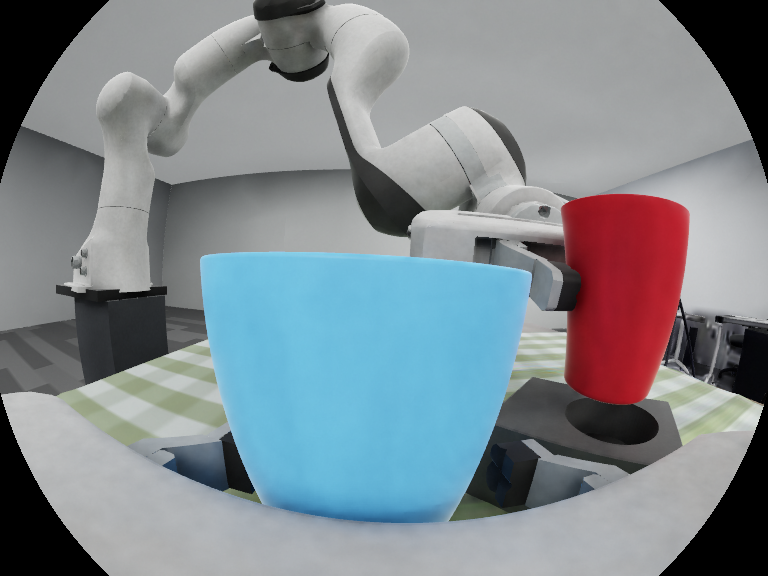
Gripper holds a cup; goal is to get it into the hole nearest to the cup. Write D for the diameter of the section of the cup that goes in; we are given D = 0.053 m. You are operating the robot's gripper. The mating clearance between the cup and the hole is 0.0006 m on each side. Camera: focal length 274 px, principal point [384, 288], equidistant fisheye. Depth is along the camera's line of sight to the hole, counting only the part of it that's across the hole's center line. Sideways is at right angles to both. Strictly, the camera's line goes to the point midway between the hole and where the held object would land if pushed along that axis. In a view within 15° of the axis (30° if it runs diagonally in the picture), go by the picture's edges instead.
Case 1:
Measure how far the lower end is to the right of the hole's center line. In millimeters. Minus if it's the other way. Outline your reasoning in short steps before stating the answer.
Lower end at [605, 384], hole at [612, 417]
Gap along the axis ≈ 16.4 mm
Pushed straight in, it lands at [597, 415]
Its miss has a component of 14.9 px to the left
Scale that way ≈ 1.77 px/mm
Offset = 14.9 / 1.77 = 8.4 mm
Answer: -8.4

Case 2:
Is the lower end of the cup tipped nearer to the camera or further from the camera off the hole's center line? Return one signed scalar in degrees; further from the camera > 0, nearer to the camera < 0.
+2

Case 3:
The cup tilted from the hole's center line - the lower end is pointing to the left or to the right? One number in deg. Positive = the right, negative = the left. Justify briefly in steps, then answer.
Lower end at [605, 384]
50 mm back along its center line: [624, 281]
If it were straight, that would be at [620, 280]
The difference has a component of 3.6 px to the right
At about 1.92 px/mm, that's 3.6 / 1.92 = 1.9 mm
Its tail end leans asin(1.9 / 50) = 2° that way, so its lower end points to the left
Answer: -2
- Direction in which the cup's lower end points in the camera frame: [-0.04, 0.99, 0.10]
